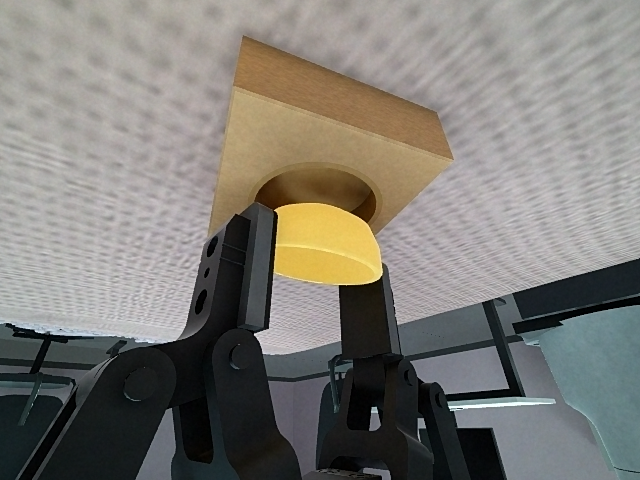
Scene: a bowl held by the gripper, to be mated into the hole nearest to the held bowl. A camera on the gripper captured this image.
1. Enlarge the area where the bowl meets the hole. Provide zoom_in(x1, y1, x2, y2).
zoom_in(210, 120, 430, 340)
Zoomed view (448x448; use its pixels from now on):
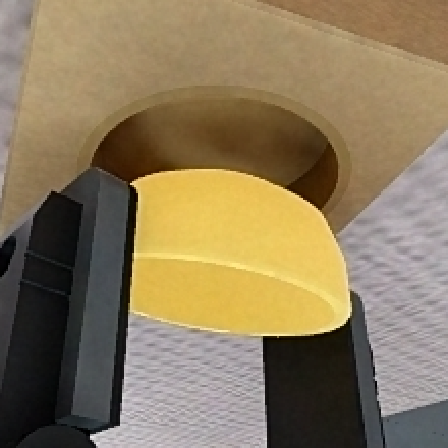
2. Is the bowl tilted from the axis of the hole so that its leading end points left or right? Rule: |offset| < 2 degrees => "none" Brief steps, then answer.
Leading end at (226, 201)
10 mm back along its center line: (218, 250)
If it were straight, that would be at (228, 247)
The difference has a component of 10.2 px left
At about 5.48 px/mm, that's 10.2 / 5.48 = 1.9 mm
Its back end leans asin(1.9 / 10) = 11° that way, so its leading end points right
Final answer: right
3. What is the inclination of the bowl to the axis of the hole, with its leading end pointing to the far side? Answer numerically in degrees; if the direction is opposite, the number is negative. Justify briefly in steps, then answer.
If it were straight, the bowl would be seen about 55° from end-on
It's seen about 66° from end-on
Its back end leans 66 - 55 = 11° to the far side, so its leading end points to the near side
Final answer: -11
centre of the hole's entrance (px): (214, 185)
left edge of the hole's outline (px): (90, 189)
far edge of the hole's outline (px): (217, 248)
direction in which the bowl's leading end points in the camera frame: [0.15, -0.93, 0.35]
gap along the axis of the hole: 4.1 mm
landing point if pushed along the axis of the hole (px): (225, 184)
